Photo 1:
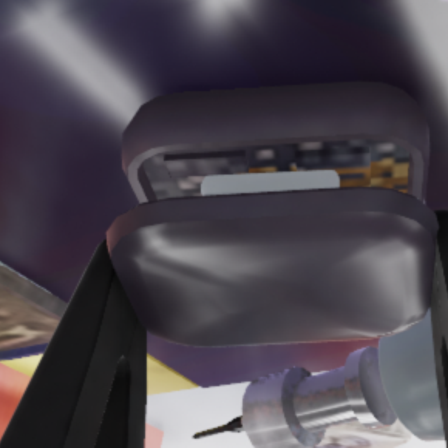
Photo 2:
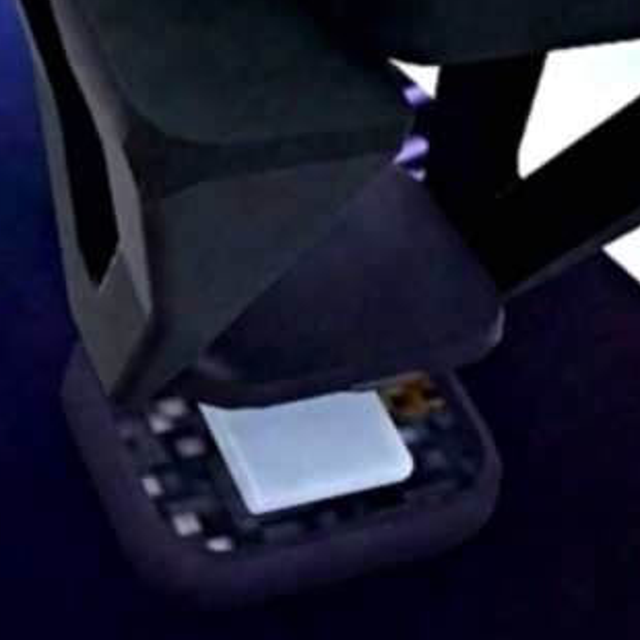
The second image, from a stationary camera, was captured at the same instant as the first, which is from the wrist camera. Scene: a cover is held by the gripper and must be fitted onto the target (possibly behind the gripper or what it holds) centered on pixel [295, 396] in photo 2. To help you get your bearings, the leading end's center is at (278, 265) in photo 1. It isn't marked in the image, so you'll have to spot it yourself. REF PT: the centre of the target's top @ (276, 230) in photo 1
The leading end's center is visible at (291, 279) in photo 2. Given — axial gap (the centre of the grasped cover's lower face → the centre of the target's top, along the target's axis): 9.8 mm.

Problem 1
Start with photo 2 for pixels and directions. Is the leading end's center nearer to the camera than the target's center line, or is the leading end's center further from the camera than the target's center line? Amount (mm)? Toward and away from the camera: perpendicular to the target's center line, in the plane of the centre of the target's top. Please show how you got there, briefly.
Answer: Photo 2: leading end at (291, 279), target at (295, 396)
Photo 1: leading end at (278, 265), target at (276, 230)
Let g be the gap along the axis, d the offset away from photo 2's camera, and s the offset to the right in photo 2
s ≈ -4.4 mm
In photo 2 it looks 12.1 mm out along the axis: 0.66 g + 0.75 d + 0.01 s = 12.1
In photo 1 it looks 4.7 mm out along the axis: 0.89 g - 0.39 d + 0.24 s = 4.7
Solving: g = 9.8 mm, d = 7.6 mm
Answer: further, 7.6 mm
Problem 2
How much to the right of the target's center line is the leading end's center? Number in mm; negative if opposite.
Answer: -4.4
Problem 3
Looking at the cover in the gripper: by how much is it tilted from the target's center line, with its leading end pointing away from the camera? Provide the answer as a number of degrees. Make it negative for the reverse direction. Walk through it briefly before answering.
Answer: Leading end at (291, 279)
10 mm back along its center line: (308, 210)
If it were straight, that would be at (311, 216)
The difference has a component of 5.0 px further from the camera
At about 6.35 px/mm, that's 5.0 / 6.35 = 0.8 mm
Its tail end leans asin(0.8 / 10) = 5° that way, so its leading end points nearer to the camera
Answer: -5
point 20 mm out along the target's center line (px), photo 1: (276, 362)
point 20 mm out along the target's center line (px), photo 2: (335, 275)
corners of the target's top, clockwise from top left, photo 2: (173, 331), (332, 302), (421, 463), (254, 501)
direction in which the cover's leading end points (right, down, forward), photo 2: [-0.18, 0.77, 0.61]
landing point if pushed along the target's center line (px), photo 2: (273, 337)
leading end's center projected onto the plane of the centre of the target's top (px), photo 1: (278, 202)
